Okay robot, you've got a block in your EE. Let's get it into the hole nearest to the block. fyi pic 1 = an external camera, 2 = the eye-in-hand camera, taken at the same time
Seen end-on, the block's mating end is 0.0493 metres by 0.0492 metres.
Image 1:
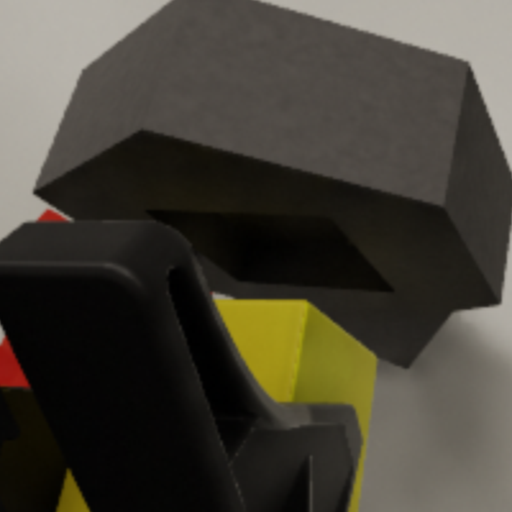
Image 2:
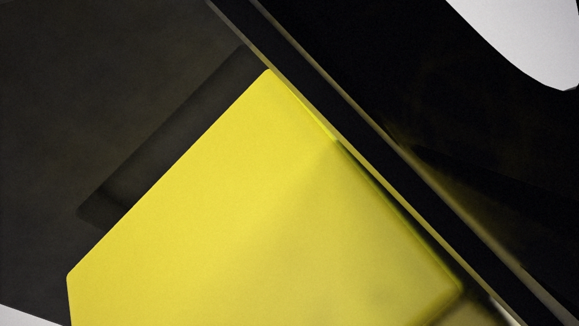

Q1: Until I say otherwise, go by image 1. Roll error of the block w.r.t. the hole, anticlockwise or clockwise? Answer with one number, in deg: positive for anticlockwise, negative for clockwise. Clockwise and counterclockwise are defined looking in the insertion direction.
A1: -1
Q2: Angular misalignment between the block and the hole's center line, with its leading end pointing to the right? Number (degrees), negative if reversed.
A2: -4
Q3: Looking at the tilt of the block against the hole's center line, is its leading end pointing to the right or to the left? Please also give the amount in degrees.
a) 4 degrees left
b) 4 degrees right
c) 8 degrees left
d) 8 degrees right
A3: a
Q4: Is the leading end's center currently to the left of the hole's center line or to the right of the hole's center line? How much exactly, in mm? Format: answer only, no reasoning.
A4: left, 0.7 mm
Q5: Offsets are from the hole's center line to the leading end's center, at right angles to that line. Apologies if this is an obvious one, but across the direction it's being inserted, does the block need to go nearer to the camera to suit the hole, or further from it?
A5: further
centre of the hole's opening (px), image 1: (277, 253)
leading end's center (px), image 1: (255, 328)
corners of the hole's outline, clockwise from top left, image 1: (141, 209), (329, 216), (396, 292), (238, 281)
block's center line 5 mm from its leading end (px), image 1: (251, 347)
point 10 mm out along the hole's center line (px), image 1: (268, 288)
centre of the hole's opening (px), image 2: (238, 189)
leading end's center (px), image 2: (256, 232)
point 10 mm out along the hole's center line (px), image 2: (250, 217)
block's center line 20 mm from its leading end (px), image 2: (298, 310)
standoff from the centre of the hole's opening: 23.0 mm
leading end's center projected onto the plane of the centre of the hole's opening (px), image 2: (227, 163)
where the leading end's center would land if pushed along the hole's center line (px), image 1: (277, 243)
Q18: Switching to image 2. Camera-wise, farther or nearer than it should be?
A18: Nearer
